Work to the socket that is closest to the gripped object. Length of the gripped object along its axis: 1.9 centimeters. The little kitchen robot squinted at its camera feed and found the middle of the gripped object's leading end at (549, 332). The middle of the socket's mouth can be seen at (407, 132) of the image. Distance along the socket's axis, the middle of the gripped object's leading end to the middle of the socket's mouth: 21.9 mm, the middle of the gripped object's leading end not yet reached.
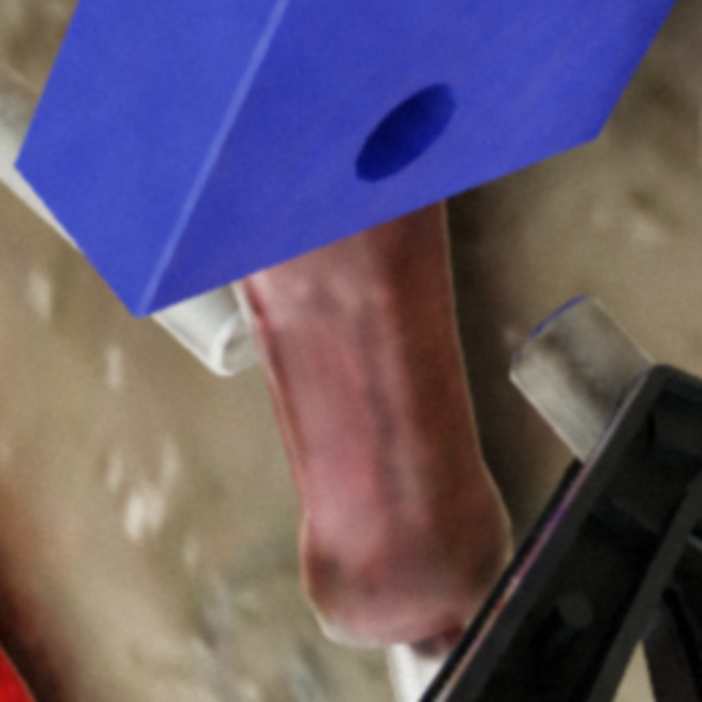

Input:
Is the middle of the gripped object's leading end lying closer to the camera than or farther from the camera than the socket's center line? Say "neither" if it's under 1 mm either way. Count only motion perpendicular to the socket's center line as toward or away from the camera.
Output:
farther
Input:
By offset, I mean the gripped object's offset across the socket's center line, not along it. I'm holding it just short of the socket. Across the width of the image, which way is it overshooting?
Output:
To the left.
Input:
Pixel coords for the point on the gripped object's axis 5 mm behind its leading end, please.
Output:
(586, 375)
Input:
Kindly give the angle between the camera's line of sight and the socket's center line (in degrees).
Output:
66 degrees
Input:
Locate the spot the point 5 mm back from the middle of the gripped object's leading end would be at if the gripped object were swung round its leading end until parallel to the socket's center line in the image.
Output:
(587, 374)
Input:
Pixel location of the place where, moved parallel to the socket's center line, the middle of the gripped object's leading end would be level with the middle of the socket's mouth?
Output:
(392, 162)
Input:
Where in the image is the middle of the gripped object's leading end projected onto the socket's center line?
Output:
(566, 303)
